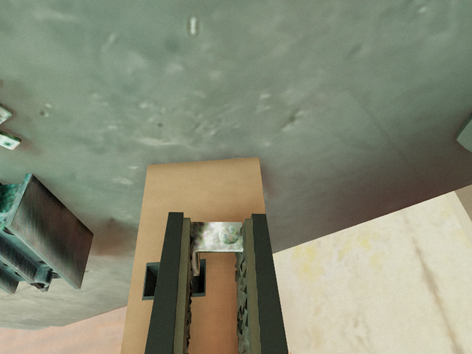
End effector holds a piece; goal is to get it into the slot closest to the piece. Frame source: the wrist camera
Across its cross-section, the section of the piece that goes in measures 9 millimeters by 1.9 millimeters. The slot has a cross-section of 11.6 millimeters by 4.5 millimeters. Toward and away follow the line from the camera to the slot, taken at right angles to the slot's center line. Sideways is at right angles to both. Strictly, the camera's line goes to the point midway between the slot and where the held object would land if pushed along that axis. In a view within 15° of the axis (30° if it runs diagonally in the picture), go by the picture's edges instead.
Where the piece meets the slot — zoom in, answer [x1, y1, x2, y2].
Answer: [140, 230, 240, 330]
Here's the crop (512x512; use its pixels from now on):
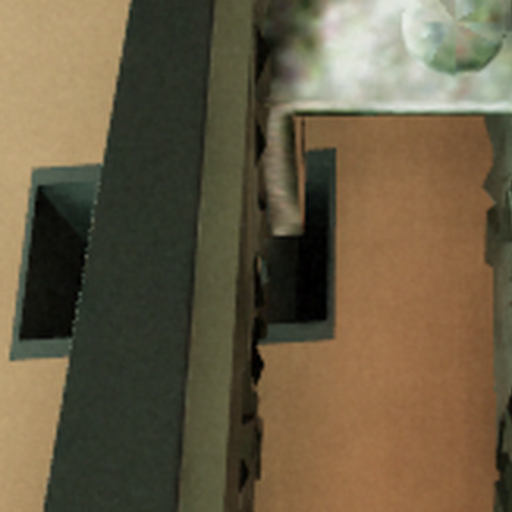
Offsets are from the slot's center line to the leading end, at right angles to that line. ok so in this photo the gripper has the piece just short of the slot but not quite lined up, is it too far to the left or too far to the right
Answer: too far to the right
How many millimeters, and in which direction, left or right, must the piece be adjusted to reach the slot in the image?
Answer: 1 mm, left
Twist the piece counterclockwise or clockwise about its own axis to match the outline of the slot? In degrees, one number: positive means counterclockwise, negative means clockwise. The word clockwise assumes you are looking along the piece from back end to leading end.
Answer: 1
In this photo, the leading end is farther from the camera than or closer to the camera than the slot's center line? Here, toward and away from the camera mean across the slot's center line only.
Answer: Closer
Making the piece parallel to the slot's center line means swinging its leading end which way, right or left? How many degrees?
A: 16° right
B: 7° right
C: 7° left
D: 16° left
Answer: B
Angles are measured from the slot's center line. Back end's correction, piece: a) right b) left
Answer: b
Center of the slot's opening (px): (298, 243)
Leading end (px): (291, 176)
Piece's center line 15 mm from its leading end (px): (283, 81)
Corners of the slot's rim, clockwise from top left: (270, 169), (329, 165), (327, 321), (265, 325)
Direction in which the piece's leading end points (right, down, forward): [-0.07, 0.60, 0.80]
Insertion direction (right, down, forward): [0.05, 0.58, 0.81]
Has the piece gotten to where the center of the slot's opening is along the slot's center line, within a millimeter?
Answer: No
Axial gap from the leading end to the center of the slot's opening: 14 mm
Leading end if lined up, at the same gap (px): (265, 175)
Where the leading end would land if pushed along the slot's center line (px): (320, 243)
